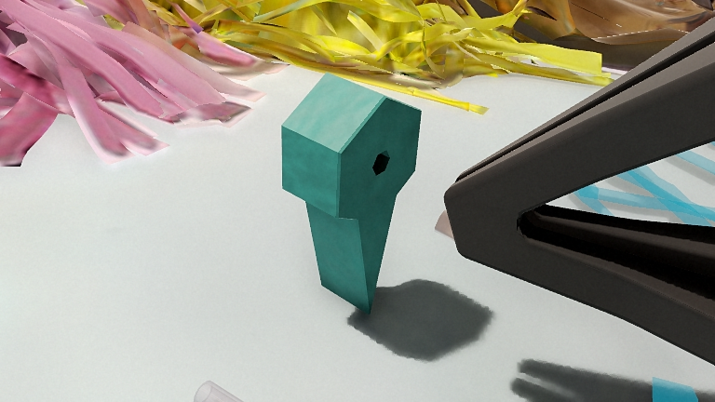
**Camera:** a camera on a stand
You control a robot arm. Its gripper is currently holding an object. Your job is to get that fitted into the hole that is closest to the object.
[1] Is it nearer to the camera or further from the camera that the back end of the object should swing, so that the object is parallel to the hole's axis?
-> Nearer

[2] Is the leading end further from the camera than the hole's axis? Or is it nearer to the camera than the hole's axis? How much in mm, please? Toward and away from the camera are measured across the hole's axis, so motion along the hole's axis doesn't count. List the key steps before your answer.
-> Leading end at (439, 220), hole at (381, 162)
Gap along the axis ≈ 16.3 mm
Pushed straight in, it lands at (378, 190)
Its miss has a component of 9.2 px further from the camera
Scale that way ≈ 2.38 px/mm
Offset = 9.2 / 2.38 = 3.9 mm
Answer: Further, 3.9 mm
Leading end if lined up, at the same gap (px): (444, 192)
